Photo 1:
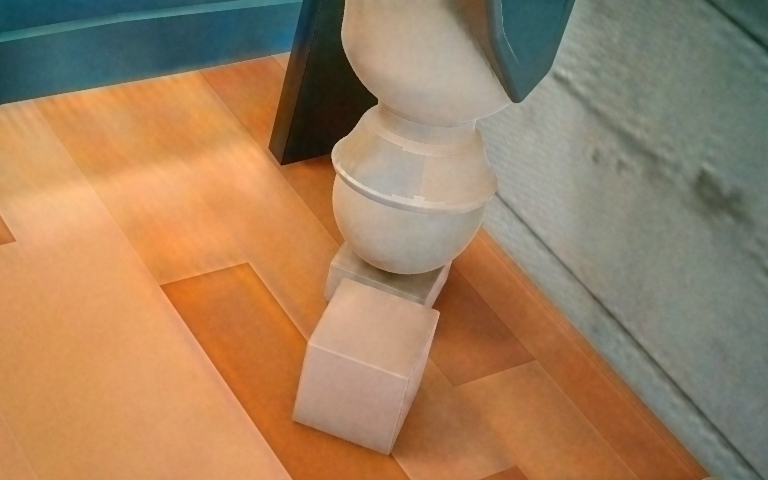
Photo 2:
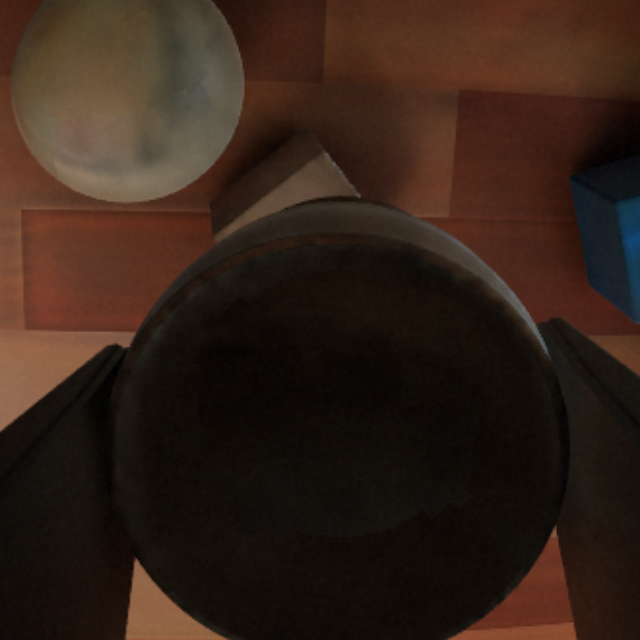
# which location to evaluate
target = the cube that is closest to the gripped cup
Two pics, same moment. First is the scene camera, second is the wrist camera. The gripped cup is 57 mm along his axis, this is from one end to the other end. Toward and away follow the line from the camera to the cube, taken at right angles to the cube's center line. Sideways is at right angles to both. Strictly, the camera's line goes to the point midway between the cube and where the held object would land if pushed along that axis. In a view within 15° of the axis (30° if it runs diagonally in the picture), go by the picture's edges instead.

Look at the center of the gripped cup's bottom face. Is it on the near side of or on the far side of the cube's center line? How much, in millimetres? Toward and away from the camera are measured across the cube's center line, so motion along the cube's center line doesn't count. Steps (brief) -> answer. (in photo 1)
Photo 1: leading end at (413, 175), cube at (375, 326)
Photo 2: leading end at (342, 328), cube at (311, 249)
Let g be the gap along the axis, d the offset away from photo 1's camera, and s the offset to the right in photo 1
s ≈ 0.3 mm
In photo 1 it looks 38.0 mm out along the axis: 0.74 g + 0.67 d = 38.0
In photo 2 it looks 13.0 mm out along the axis: 0.3 g - 0.88 d - 0.38 s = 13.0
Solving: g = 49.5 mm, d = 2.0 mm
So: far side, 2.0 mm
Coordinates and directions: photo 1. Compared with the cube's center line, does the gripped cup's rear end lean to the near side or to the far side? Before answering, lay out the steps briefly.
If it were straight, the gripped cup would be seen about 53° from end-on
It's seen about 64° from end-on
Its rear end leans 64 - 53 = 11° to the far side, so its leading end points to the near side
So: far side
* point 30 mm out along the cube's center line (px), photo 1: (396, 240)
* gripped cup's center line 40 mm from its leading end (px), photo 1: (445, 24)
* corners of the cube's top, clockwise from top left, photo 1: (344, 275), (441, 311), (408, 380), (305, 341)
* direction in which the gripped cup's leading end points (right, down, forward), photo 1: [-0.18, 0.86, 0.47]
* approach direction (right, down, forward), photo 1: [-0.18, 0.75, 0.63]
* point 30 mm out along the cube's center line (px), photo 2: (332, 297)
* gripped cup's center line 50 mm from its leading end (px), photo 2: (337, 442)
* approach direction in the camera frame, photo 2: [-0.09, -0.28, 0.96]
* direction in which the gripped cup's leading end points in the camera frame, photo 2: [0.07, -0.17, 0.98]
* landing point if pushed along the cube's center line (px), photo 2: (305, 242)
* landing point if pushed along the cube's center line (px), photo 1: (377, 321)
